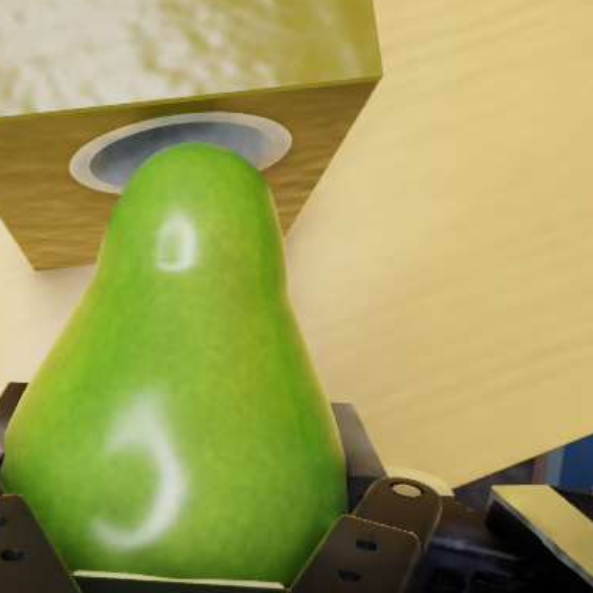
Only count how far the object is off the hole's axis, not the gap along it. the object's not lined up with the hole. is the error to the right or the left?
to the right
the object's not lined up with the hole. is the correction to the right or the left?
to the left
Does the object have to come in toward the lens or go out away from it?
out
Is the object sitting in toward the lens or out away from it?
in
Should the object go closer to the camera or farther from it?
Farther
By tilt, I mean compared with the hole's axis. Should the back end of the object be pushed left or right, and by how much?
Right, 12.4°
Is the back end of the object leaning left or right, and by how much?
Left, 12.4°
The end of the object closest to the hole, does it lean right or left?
It leans right.
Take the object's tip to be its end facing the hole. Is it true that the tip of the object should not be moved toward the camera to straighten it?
Yes
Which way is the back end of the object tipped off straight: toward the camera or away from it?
The back end is tipped away from the camera.
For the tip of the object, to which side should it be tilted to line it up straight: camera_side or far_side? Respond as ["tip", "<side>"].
["tip", "far_side"]
